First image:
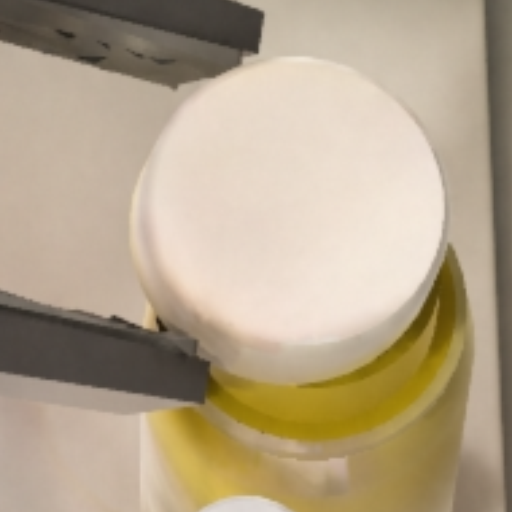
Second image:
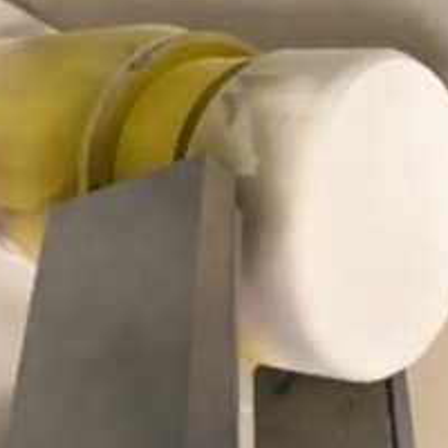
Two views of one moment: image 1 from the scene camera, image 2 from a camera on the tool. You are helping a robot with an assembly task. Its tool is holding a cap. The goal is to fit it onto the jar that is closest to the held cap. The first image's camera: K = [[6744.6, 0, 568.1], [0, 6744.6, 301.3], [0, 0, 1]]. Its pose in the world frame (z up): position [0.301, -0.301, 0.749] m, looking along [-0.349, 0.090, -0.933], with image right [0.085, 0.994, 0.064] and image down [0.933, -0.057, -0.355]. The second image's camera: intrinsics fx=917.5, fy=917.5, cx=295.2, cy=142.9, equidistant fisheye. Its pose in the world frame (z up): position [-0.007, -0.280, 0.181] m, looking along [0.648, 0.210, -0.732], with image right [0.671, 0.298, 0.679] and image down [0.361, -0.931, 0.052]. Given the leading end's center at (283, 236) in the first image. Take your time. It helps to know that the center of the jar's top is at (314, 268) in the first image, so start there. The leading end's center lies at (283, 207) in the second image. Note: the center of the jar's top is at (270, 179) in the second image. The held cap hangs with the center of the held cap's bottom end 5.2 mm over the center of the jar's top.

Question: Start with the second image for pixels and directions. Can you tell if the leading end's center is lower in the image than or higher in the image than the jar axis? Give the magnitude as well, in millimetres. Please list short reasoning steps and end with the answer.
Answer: Leading end at (283, 207), jar at (270, 179)
Gap along the axis ≈ 5.2 mm
Pushed straight on, it lands at (249, 202)
Its miss has a component of 26.2 px down in the image
Scale that way ≈ 9.48 px/mm
Offset = 26.2 / 9.48 = 2.8 mm
So: lower, 2.8 mm
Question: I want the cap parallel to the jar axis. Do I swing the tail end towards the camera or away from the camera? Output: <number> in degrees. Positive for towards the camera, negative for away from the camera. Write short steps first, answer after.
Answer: If it were straight, the cap would be seen about 43° from end-on
It's seen about 51° from end-on
Its tail end leans 51 - 43 = 8° away from the camera, so its leading end points towards the camera
So: 8
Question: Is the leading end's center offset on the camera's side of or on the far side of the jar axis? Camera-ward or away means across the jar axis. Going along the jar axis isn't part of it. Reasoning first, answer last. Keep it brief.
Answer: The second image: leading end at (283, 207), jar at (270, 179)
The first image: leading end at (283, 236), jar at (314, 268)
Let g be the gap along the axis, d the offset away from the second image's camera, and s the offset downward in the second image
s ≈ 2.8 mm
In the second image it looks 1.7 mm out along the axis: 0.66 g + 0.75 d - 0.02 s = 1.7
In the first image it looks 3.0 mm out along the axis: 0.36 g - 0.87 d - 0.34 s = 3.0
Solving: g = 5.3 mm, d = -2.3 mm
So: camera's side
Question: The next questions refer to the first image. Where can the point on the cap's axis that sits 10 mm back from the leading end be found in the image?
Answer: (295, 212)
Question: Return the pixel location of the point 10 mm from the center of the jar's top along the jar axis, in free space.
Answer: (317, 232)
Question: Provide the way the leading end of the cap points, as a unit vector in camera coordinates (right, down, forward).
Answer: [-0.16, 0.23, 0.96]
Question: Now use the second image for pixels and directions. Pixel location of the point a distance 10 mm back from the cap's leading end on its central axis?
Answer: (366, 214)
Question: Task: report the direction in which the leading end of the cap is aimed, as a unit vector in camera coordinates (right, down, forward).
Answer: [-0.79, -0.02, 0.62]
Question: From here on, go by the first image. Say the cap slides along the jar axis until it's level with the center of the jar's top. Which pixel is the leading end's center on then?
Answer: (281, 254)
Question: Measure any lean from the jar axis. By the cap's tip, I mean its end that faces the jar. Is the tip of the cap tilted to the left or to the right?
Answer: The tip is tilted to the left.
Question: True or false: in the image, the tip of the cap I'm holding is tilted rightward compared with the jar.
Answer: False
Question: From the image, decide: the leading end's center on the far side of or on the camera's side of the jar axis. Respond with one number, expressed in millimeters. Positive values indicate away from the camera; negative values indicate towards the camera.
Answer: 1.2
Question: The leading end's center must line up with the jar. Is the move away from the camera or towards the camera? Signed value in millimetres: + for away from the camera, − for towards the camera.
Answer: -1.2
